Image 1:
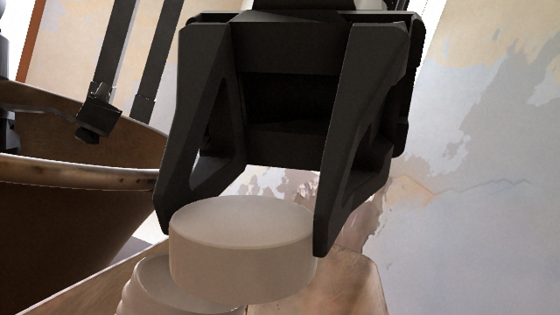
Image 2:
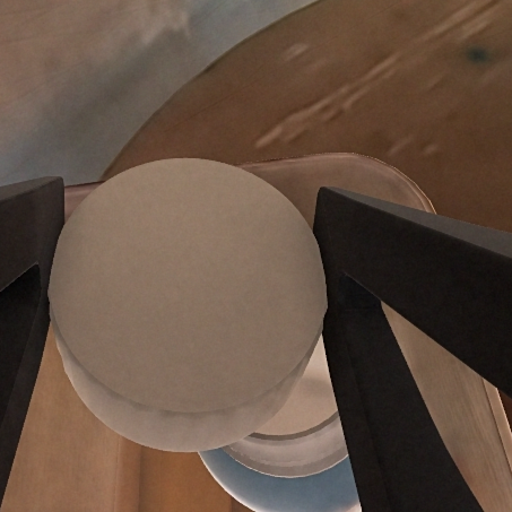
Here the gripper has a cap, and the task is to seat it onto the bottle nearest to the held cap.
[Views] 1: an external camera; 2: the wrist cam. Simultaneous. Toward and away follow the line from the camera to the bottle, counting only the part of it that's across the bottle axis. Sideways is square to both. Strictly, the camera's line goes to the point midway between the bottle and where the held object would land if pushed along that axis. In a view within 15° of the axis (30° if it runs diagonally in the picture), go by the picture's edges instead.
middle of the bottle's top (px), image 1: (194, 278)
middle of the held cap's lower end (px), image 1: (244, 261)
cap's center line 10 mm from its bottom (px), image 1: (245, 229)
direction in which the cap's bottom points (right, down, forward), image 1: [-0.05, 0.98, 0.20]
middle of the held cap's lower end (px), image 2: (185, 306)
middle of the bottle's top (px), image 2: (271, 327)
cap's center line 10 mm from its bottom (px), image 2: (188, 273)
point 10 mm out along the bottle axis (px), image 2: (264, 307)
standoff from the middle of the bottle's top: 11.2 mm
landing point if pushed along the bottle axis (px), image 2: (199, 328)
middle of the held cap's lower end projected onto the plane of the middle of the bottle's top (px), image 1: (232, 297)
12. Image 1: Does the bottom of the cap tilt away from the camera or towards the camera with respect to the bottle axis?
away
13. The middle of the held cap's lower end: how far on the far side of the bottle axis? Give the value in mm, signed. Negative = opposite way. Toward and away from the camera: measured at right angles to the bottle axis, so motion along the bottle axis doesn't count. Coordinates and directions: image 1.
-3.6
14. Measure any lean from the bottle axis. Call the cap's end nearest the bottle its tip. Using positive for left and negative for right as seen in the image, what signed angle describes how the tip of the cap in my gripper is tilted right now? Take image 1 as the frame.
-16°
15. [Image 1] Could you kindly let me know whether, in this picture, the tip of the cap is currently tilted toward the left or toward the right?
The tip is tilted toward the right.
